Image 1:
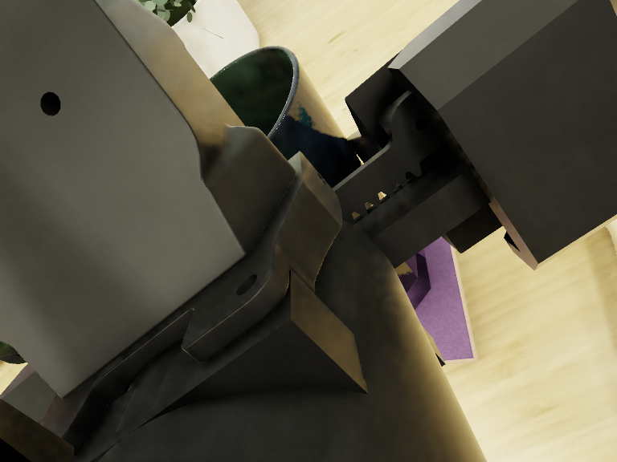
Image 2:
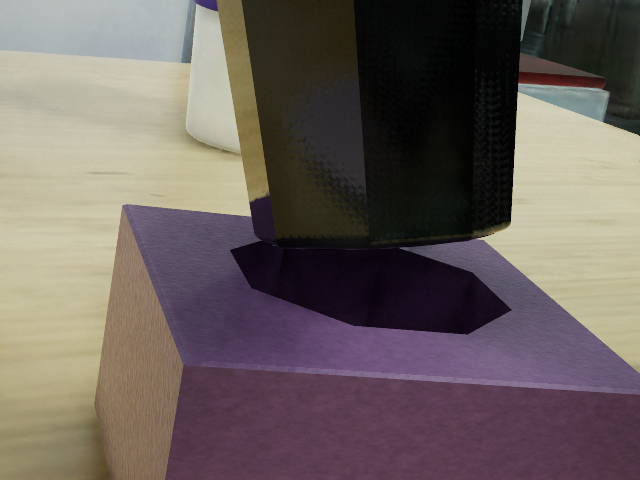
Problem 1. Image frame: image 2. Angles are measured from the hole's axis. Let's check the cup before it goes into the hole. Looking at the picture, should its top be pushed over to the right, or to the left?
Right
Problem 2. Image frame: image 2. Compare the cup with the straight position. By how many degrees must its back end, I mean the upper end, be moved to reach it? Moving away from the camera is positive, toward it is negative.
-9°
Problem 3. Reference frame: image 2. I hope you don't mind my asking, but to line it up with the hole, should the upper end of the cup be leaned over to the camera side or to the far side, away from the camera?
Camera side
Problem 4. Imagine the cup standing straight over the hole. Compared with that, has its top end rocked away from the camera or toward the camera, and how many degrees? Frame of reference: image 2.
Away from the camera, 9 degrees.
